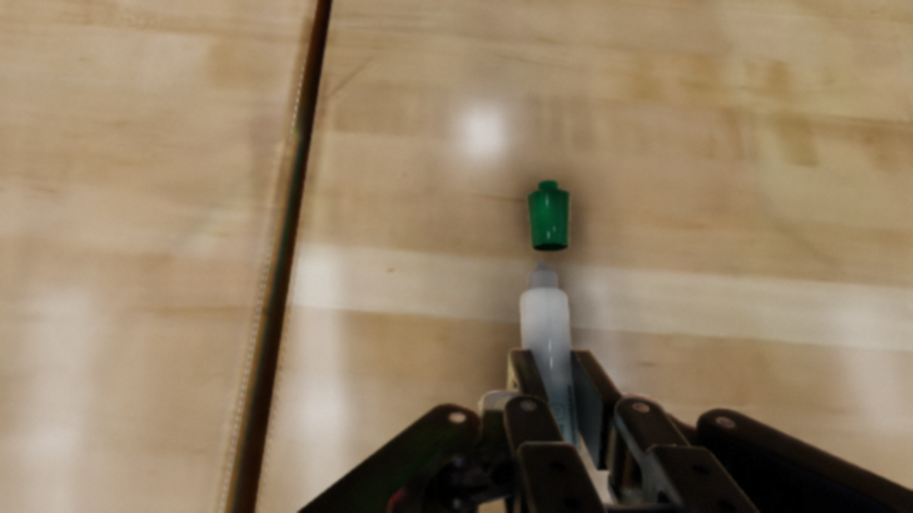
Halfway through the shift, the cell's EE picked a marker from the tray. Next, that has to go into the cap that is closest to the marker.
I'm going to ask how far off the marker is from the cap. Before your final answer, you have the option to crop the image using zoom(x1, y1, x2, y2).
zoom(470, 230, 620, 380)
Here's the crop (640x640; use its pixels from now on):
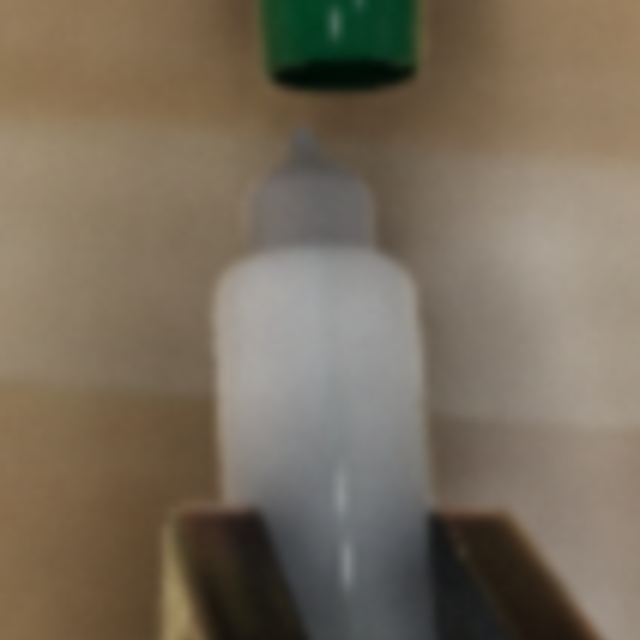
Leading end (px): (301, 126)
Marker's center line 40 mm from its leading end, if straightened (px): (313, 566)

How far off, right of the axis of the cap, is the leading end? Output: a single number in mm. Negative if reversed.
-3.8

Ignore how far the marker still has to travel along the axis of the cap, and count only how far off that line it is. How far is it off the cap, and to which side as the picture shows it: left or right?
3.8 mm to the left

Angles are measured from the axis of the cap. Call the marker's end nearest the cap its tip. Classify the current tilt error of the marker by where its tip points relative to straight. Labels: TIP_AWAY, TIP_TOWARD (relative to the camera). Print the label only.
TIP_AWAY

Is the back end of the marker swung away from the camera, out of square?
No
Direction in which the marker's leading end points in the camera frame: [0.02, -0.89, 0.45]

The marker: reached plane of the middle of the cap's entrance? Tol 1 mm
No

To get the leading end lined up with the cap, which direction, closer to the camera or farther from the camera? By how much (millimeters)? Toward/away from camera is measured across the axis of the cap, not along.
Unclear from this view: somewhere between 5.0 mm closer and 7.0 mm farther. A closer look or another angle would help.

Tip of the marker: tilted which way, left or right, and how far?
2° to the left

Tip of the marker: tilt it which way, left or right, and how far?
2° to the right
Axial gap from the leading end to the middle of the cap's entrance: 5.8 mm
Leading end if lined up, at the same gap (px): (343, 135)
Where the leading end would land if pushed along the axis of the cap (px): (299, 65)
